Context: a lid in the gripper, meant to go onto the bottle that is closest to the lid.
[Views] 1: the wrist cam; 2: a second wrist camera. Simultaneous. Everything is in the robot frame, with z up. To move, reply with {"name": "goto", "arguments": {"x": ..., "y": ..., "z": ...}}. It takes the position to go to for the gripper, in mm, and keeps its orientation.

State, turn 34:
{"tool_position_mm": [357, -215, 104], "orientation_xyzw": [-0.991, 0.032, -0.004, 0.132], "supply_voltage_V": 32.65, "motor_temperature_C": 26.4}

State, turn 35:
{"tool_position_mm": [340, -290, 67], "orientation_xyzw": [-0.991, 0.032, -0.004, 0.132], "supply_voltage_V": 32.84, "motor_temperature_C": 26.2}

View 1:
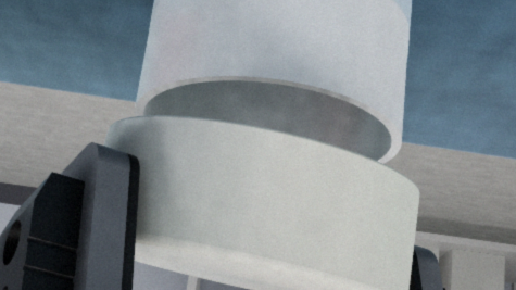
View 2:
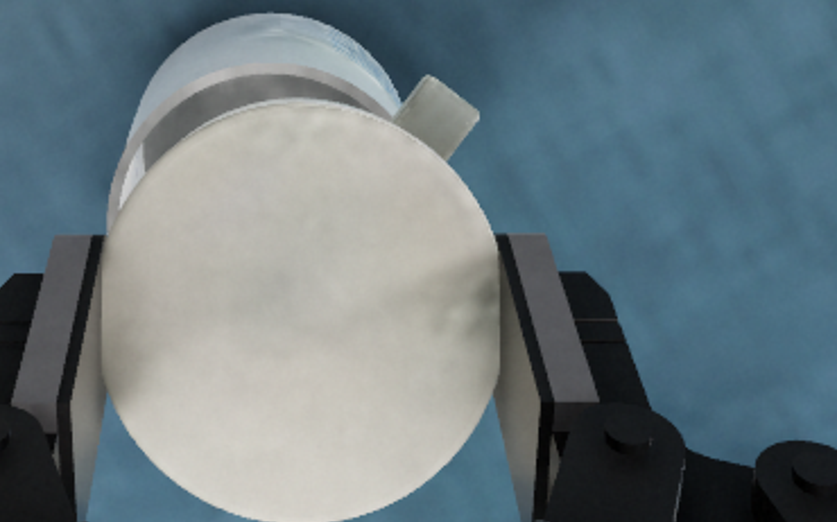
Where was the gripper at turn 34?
[357, -215, 104]

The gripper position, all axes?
[340, -290, 67]
